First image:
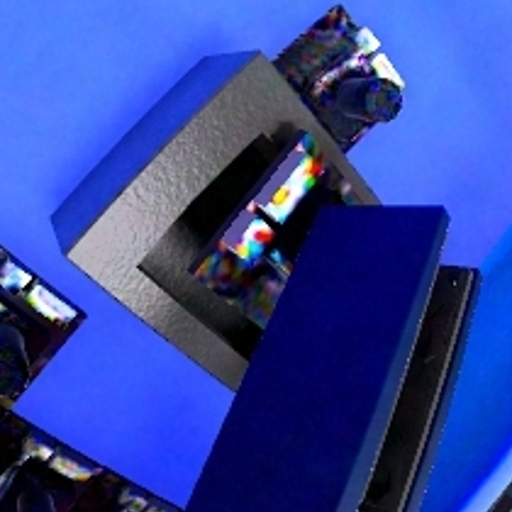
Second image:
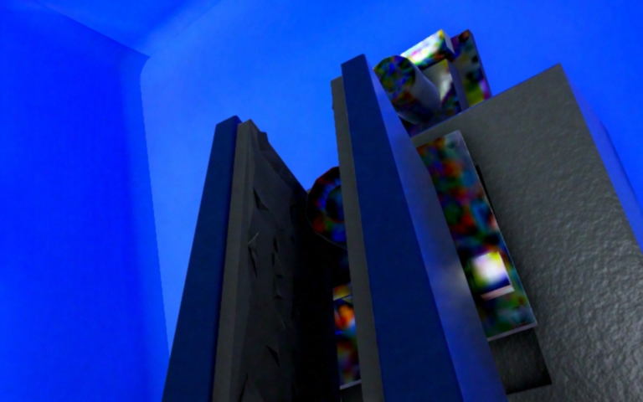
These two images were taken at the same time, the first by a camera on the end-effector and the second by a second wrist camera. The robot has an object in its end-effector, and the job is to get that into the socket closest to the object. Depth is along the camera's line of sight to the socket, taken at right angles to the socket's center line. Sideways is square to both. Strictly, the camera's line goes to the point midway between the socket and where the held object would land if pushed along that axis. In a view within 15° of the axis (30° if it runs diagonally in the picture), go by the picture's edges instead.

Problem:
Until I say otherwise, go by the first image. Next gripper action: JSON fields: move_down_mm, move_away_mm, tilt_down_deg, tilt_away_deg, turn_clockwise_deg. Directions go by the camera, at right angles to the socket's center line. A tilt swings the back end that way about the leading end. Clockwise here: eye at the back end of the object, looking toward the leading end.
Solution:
{"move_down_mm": 6.0, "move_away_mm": -3.7, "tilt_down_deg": 0, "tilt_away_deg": -12, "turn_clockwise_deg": 3}
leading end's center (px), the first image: (291, 245)
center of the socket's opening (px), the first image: (256, 254)
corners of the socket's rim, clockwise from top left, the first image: (260, 129), (360, 246), (254, 366), (133, 265)
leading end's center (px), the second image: (399, 260)
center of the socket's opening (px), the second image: (411, 301)
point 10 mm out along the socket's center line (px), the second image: (384, 296)
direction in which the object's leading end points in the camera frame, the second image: [0.42, 0.34, 0.84]
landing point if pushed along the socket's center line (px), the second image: (412, 264)
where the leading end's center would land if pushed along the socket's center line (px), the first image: (281, 239)
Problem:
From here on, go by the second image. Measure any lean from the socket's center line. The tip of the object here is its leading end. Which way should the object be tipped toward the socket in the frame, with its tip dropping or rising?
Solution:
rising
